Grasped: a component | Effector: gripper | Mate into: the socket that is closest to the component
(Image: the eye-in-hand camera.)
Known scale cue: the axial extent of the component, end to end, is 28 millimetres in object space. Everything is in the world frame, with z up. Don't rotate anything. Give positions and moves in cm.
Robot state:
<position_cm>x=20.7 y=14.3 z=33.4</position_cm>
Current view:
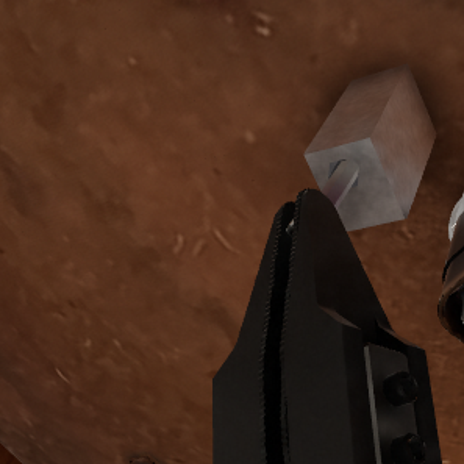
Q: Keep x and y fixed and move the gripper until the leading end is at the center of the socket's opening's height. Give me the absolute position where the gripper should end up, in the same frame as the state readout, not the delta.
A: x=20.7 y=14.3 z=33.1
